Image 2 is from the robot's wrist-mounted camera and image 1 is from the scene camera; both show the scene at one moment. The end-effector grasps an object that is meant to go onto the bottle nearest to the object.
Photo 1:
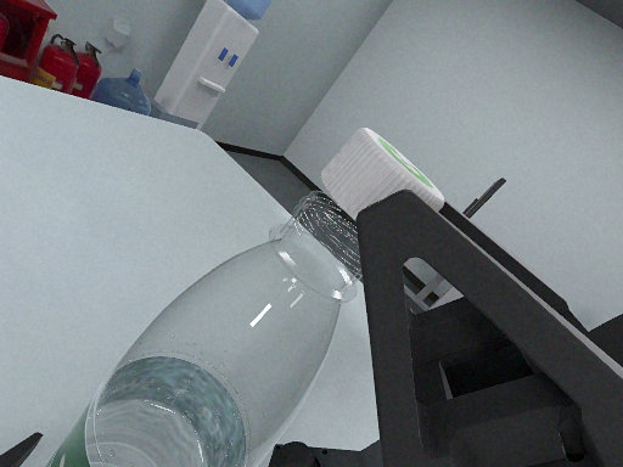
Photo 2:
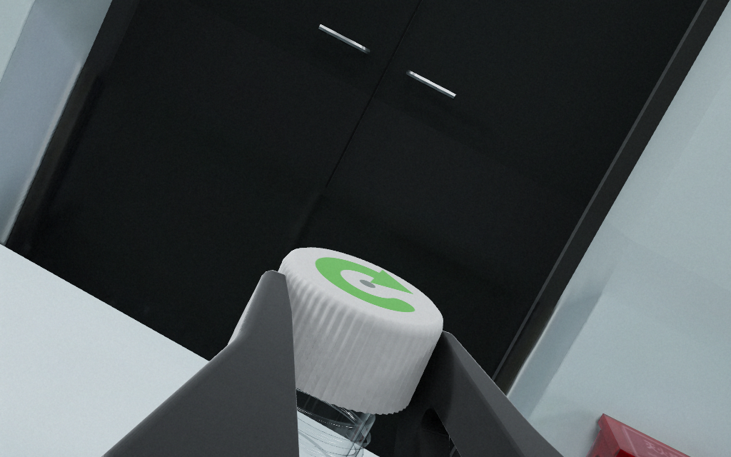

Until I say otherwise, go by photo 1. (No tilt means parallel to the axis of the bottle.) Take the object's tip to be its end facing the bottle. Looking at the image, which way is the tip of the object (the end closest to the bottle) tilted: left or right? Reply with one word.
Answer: left
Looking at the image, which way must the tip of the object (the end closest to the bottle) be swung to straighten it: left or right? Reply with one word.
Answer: right
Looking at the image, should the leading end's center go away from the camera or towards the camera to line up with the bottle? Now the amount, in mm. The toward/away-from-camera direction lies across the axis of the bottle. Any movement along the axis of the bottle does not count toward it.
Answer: 1.5 mm towards
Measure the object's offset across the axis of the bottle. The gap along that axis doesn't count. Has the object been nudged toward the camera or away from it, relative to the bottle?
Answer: Away from it
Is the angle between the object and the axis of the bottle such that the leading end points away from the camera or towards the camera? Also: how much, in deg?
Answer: 4° away
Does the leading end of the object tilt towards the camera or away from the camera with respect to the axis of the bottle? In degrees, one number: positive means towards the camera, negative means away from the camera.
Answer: -4
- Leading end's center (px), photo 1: (363, 207)
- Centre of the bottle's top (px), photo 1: (349, 219)
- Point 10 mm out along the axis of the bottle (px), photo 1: (371, 193)
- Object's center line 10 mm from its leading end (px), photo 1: (387, 181)
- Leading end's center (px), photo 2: (331, 365)
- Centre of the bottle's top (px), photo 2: (311, 383)
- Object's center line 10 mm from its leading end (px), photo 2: (352, 317)
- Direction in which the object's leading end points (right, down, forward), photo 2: [-0.39, 0.89, 0.22]
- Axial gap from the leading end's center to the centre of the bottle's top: 5.1 mm
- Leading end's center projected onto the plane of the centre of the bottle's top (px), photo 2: (318, 388)
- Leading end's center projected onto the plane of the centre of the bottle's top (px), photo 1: (351, 220)
